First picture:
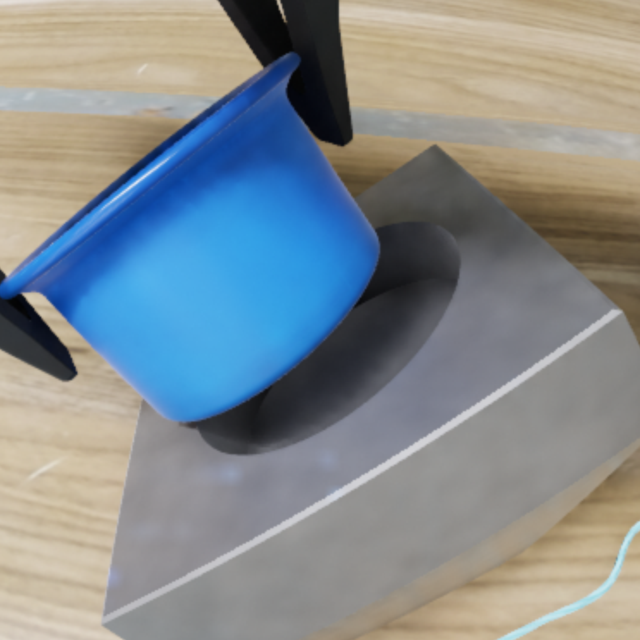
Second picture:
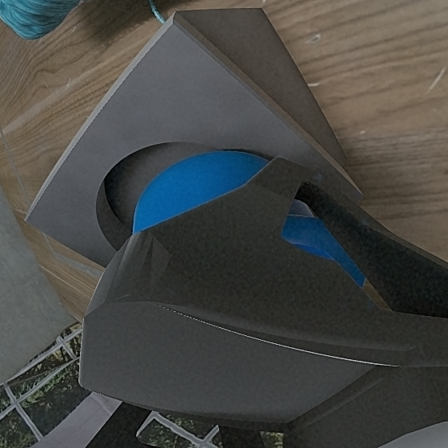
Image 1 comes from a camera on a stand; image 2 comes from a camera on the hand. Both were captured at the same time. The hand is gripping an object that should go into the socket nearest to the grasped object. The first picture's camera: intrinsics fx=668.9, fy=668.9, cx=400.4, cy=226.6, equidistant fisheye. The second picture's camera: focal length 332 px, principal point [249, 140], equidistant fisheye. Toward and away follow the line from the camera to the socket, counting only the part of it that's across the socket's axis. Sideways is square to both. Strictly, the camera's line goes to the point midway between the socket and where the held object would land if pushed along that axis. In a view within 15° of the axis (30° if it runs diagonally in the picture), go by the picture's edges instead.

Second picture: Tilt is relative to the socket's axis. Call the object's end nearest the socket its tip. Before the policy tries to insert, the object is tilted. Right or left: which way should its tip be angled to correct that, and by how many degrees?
Right, 3 degrees

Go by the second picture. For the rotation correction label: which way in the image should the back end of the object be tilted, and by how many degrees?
Left, 3°

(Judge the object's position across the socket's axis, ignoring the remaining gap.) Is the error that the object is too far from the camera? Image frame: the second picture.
No

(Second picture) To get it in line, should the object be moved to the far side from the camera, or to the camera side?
To the far side from the camera, 1.5 mm.

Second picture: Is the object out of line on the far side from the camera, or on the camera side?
On the camera side, 1.5 mm.

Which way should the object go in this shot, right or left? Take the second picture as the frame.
It should go left.

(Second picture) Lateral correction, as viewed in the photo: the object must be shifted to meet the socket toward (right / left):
Left

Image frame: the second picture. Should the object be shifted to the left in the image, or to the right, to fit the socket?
It should be shifted to the left.

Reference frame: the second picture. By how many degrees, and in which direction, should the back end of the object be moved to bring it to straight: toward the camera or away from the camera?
2°, toward the camera

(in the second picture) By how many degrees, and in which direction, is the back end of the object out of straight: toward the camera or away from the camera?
2°, away from the camera

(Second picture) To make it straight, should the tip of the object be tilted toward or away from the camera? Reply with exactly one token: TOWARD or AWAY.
AWAY
